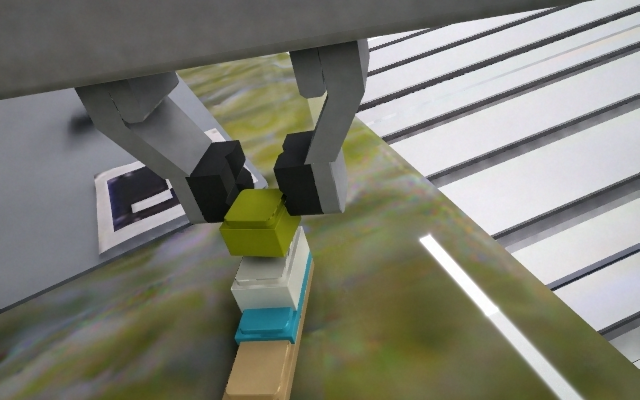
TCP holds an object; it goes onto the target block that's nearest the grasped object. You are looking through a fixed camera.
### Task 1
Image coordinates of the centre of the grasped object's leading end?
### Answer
(267, 236)

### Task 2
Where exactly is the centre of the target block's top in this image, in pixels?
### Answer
(266, 250)

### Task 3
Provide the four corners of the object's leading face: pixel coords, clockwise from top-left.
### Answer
(252, 218), (301, 218), (284, 257), (230, 255)

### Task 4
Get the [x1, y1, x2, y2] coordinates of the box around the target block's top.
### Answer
[232, 223, 296, 281]

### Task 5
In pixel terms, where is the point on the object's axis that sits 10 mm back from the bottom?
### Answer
(256, 208)

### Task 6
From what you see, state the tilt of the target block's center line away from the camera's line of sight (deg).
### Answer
52

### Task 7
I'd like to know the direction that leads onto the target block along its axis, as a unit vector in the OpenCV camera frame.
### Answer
[0.22, 0.80, 0.57]

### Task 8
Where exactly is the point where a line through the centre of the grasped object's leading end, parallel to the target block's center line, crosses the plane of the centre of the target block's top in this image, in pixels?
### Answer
(270, 244)

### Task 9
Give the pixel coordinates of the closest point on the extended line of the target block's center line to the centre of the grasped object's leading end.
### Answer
(263, 242)

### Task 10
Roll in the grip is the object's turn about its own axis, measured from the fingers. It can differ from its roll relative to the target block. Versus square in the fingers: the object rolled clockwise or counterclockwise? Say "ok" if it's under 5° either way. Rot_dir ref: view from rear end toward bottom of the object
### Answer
clockwise

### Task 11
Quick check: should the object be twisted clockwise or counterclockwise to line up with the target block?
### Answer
counterclockwise

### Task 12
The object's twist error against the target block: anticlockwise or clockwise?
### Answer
The twist error is clockwise.

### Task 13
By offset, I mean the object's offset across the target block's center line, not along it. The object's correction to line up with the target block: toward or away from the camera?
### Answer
Toward

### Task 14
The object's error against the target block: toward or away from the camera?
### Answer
Away

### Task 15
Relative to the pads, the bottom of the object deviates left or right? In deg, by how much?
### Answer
0°

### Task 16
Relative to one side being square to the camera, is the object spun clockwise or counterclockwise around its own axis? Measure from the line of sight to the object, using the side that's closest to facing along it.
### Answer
clockwise
